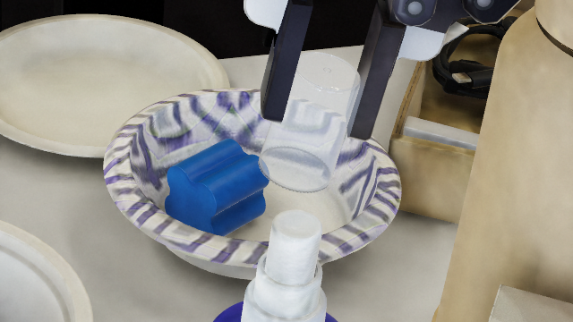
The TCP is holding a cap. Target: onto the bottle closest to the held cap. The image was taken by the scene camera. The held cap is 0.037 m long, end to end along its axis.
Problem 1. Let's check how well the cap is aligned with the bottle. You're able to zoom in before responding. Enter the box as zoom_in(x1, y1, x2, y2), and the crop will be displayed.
zoom_in(110, 40, 380, 310)
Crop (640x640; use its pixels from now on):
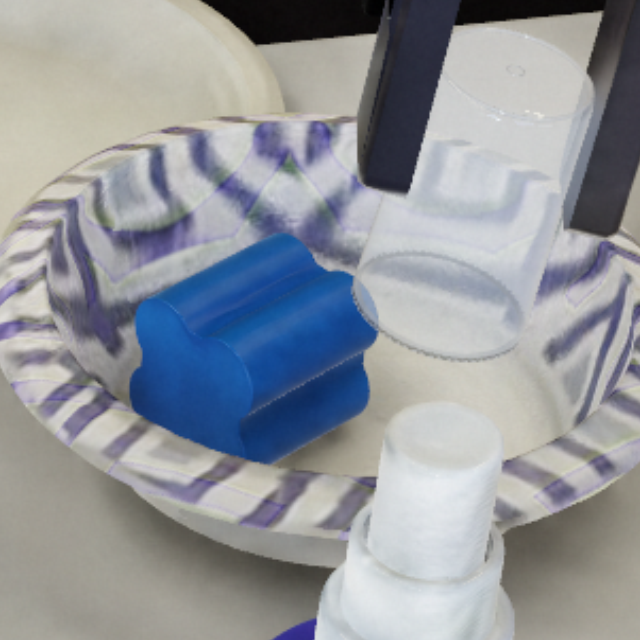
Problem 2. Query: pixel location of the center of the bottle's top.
[445, 434]
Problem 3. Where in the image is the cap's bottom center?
[438, 306]
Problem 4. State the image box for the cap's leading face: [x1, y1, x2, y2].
[352, 251, 525, 362]
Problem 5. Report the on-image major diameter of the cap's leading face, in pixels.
179
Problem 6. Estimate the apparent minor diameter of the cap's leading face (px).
101
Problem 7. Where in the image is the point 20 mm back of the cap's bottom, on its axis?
[479, 181]
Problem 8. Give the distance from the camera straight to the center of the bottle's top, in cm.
46.8 cm
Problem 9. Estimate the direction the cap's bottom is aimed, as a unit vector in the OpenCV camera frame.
[-0.25, 0.79, 0.56]
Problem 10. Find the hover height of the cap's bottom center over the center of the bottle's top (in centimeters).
2.33
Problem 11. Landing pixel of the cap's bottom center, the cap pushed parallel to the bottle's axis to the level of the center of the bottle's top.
[420, 447]
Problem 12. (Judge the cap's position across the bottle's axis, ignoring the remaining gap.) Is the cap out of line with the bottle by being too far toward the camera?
Yes
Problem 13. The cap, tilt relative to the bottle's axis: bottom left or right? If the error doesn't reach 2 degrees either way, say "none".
left
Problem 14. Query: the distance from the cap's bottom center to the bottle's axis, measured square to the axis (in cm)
0.48
